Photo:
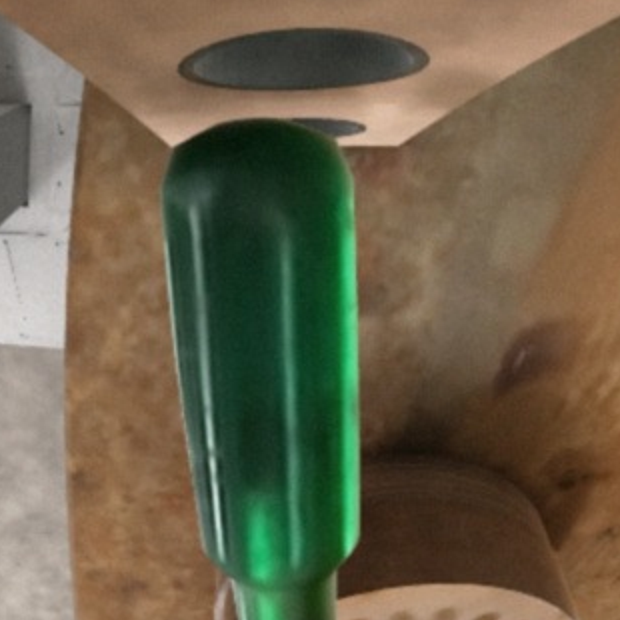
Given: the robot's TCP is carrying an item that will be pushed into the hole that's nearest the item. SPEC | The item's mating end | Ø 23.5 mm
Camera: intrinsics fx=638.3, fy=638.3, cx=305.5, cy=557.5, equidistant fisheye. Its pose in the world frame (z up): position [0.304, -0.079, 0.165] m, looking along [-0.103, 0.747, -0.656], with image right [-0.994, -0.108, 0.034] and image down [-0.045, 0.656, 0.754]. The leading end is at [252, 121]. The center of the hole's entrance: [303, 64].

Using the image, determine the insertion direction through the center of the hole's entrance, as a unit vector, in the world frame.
[0.13, -0.93, -0.34]
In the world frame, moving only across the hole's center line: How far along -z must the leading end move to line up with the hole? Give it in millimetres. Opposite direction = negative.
-5
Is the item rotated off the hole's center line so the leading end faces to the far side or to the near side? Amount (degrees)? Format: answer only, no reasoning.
1° to the near side
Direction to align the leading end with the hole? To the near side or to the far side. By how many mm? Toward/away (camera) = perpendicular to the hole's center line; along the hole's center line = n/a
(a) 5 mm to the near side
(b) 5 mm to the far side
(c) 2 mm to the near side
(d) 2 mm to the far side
a
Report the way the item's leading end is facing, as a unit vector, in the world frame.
[0.13, -0.94, -0.33]
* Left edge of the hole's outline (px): [194, 72]
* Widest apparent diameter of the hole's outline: 220 px
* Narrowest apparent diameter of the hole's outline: 54 px
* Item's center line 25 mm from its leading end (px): [263, 313]
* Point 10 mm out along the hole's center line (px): [307, 143]
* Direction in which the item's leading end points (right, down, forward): [-0.04, -0.87, -0.50]
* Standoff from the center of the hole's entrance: 6 mm
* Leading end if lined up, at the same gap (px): [305, 110]
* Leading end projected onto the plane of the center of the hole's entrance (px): [250, 77]
